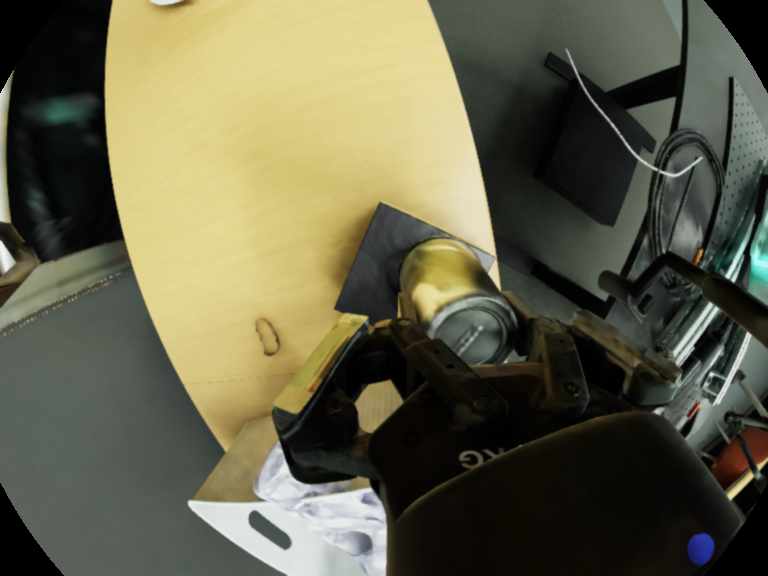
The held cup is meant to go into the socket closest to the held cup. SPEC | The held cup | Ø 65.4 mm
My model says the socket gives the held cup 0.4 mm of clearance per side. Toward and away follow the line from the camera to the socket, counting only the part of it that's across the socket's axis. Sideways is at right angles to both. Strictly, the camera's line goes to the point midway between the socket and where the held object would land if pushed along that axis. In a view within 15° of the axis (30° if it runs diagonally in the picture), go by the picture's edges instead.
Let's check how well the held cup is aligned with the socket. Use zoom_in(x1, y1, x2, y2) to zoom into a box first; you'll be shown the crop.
zoom_in(350, 160, 560, 370)
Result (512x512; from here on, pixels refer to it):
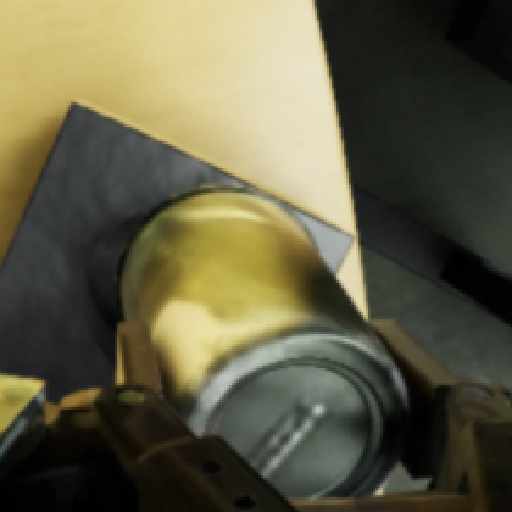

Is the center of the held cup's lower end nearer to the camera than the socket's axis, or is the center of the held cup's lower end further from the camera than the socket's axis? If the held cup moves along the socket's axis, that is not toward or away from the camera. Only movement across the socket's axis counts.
Nearer

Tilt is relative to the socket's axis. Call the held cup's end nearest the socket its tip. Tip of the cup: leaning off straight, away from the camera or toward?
Toward

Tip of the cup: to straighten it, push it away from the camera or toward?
Away

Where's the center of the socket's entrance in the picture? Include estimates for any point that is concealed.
(178, 299)

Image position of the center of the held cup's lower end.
(221, 287)

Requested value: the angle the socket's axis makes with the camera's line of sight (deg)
17

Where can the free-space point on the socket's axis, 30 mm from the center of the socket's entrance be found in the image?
(186, 327)

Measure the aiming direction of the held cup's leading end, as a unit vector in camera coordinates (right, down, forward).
[0.02, -0.35, 0.94]

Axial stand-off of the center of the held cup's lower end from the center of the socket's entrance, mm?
Unclear at this size: probably 16 to 42 mm. A closer look would settle it.

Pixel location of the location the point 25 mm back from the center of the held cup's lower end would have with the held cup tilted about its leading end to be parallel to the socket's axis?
(233, 312)

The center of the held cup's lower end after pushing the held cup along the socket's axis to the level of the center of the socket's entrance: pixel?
(212, 269)
